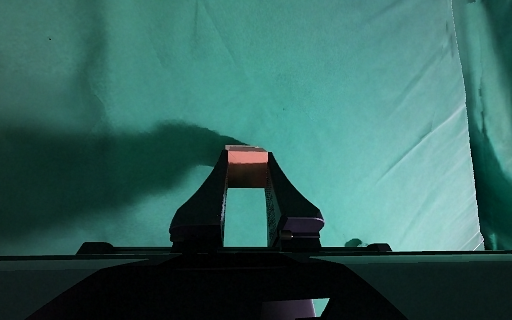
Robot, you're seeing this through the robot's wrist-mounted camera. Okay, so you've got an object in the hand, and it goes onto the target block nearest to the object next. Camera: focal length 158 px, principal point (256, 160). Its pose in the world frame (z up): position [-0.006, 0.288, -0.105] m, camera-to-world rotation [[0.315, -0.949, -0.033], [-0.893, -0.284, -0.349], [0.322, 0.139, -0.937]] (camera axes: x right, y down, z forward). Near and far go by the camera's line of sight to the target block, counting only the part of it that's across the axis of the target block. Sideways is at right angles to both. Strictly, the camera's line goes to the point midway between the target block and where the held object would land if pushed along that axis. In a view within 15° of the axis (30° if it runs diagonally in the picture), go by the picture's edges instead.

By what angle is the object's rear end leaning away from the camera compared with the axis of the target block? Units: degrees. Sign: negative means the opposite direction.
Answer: -10
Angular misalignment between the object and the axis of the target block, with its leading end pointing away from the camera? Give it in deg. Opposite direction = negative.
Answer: +10
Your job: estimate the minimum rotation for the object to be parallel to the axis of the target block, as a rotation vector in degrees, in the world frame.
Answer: [11, 7, 0]
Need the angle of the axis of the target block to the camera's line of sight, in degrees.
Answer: 17
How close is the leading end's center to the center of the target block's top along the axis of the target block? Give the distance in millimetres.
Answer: Hard to tell from this far: roughly 0 to 9 mm. A closer look would settle it.
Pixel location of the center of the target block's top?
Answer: (244, 161)
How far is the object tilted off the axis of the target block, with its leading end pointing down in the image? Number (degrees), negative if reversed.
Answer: -9
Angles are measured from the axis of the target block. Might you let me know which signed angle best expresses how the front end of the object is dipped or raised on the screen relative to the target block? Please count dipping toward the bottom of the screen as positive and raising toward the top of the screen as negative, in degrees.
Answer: -9°
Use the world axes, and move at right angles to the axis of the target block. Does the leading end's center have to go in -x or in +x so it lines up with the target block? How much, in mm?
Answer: 0.1 mm -x
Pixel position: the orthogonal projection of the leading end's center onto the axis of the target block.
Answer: (246, 162)
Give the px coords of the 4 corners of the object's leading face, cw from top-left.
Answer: (230, 146), (262, 147), (261, 177), (229, 177)
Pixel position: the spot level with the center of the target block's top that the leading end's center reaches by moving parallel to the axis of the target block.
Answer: (245, 161)
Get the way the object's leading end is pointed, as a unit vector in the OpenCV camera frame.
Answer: [-0.10, -0.19, 0.98]
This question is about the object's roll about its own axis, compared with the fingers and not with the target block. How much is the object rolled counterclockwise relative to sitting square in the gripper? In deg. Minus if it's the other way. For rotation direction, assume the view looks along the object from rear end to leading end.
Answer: +1
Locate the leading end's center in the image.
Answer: (246, 162)
